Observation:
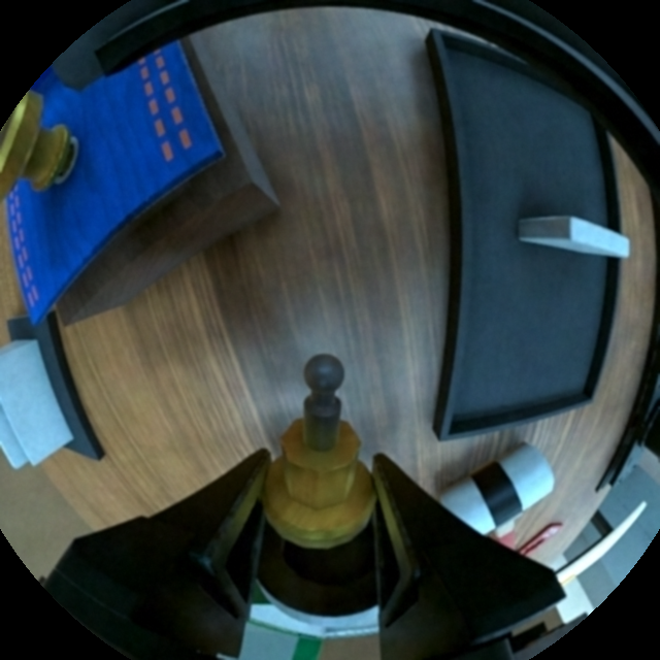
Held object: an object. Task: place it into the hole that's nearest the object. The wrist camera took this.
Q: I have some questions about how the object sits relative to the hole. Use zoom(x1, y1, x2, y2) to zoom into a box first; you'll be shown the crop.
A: zoom(100, 180, 480, 560)
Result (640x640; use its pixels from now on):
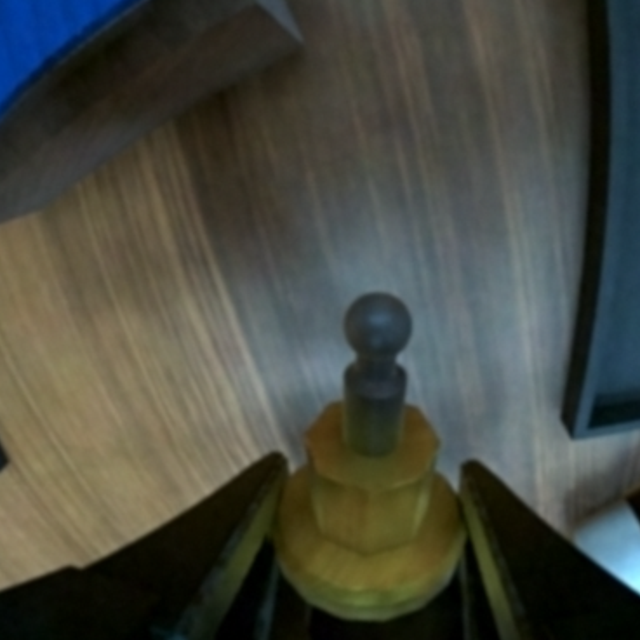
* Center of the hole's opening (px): (389, 610)
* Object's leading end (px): (367, 538)
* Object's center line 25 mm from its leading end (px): (370, 471)
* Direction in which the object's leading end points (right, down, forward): [-0.05, 0.90, 0.42]
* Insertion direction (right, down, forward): [-0.04, 0.96, 0.28]
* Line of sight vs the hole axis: 28°
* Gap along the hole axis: 26.8 mm
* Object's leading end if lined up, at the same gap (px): (395, 553)
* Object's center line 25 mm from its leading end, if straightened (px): (370, 455)
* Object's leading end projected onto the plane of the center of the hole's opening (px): (366, 597)
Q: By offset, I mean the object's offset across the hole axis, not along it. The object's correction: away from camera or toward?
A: Toward the camera.
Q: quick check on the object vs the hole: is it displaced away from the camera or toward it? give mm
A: away from the camera, 3.8 mm
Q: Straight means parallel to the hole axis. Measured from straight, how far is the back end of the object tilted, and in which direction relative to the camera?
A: 9°, toward the camera
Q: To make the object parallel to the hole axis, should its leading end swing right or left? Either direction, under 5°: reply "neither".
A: neither
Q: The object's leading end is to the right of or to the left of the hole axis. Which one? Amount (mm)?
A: 5.9 mm left
